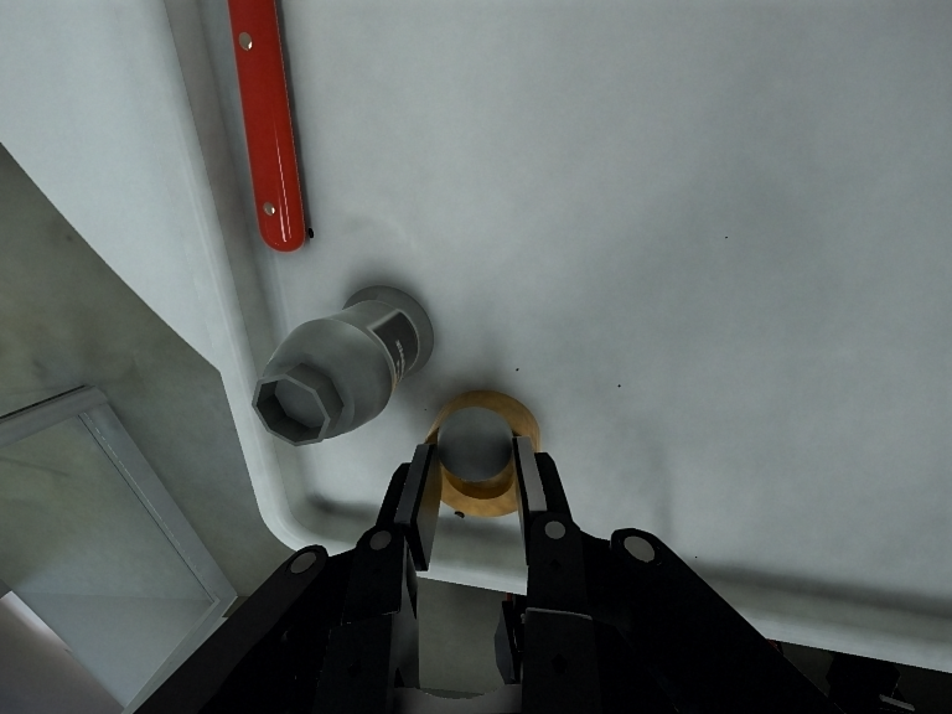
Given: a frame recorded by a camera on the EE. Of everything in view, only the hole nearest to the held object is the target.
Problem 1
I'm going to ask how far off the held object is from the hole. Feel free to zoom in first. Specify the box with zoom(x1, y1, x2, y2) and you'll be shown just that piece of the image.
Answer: zoom(340, 310, 570, 540)
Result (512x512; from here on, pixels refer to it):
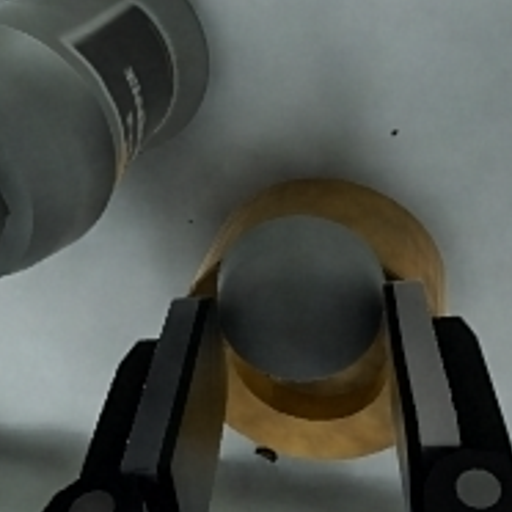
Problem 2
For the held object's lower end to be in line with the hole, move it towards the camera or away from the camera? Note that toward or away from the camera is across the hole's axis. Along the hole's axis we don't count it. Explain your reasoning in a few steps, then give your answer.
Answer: Leading end at (301, 287), hole at (308, 359)
Gap along the axis ≈ 4.5 mm
Pushed straight in, it lands at (305, 272)
Its miss has a component of 83.0 px towards the camera
Scale that way ≈ 4.23 px/mm
Offset = 83.0 / 4.23 = 19.6 mm
Final answer: Away
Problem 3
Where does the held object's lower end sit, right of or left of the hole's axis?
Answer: Left
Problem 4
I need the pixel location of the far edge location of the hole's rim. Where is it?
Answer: (293, 416)
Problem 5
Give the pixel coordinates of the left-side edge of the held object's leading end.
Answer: (218, 272)
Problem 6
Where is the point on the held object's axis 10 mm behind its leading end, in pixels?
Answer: (299, 324)
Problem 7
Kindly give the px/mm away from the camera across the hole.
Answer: 4.0
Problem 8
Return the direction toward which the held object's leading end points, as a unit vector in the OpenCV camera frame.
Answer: [0.03, -0.39, 0.92]
